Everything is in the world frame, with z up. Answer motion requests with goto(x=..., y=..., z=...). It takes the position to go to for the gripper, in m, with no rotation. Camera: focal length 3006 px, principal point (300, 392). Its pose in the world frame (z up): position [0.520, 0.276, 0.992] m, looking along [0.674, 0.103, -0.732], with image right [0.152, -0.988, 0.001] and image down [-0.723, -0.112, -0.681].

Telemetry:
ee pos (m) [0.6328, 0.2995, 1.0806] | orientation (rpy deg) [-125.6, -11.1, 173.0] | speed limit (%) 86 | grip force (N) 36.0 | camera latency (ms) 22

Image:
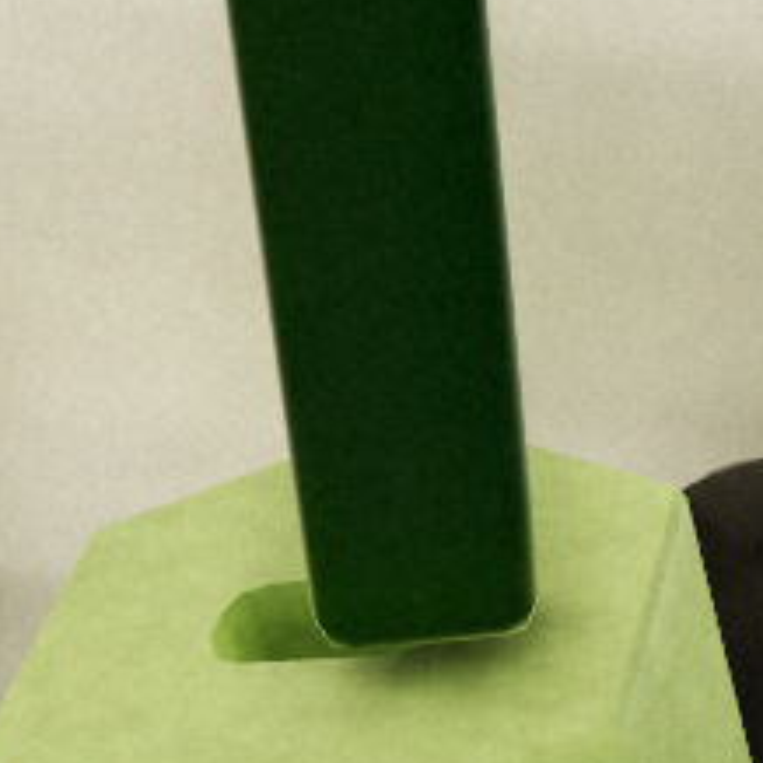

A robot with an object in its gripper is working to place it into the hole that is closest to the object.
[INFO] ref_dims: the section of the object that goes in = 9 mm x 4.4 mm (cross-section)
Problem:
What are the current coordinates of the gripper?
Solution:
[0.6328, 0.2995, 1.0806]
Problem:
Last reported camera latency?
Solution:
22 ms
